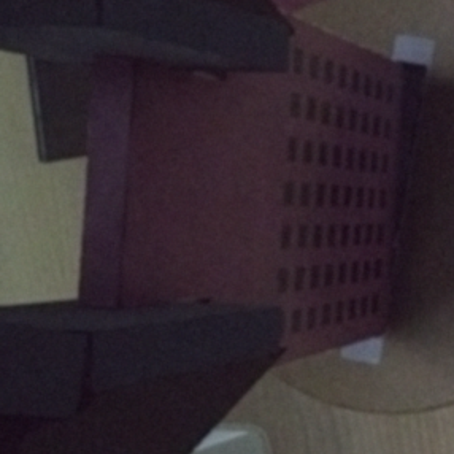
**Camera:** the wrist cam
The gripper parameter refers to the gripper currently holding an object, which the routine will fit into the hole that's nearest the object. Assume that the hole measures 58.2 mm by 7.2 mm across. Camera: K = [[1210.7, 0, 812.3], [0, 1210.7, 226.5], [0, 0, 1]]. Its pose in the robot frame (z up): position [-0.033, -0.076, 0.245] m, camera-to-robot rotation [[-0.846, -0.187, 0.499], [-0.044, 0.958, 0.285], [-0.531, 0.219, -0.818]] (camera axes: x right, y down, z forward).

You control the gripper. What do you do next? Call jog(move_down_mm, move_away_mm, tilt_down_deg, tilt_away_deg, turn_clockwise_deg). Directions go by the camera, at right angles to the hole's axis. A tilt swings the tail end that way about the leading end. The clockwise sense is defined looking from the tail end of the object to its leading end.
jog(0.1, 0.1, 0, 10, 6)
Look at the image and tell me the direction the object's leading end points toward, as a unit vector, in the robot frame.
[0.54, 0.28, -0.79]
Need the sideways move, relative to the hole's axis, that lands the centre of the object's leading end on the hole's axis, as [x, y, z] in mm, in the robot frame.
[0.1, 0.1, 0.1]
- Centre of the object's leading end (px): [386, 199]
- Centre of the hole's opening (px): [387, 199]
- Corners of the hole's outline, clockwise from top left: [395, 59], [427, 64], [379, 339], [347, 333]
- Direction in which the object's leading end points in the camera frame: [-0.05, 0.00, 1.00]
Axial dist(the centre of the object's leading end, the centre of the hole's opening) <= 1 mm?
Yes
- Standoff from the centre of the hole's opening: 0.8 mm
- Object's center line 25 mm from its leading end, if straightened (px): [324, 195]
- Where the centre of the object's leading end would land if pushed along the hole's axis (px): [388, 199]
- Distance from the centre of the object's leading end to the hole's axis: 0.2 mm
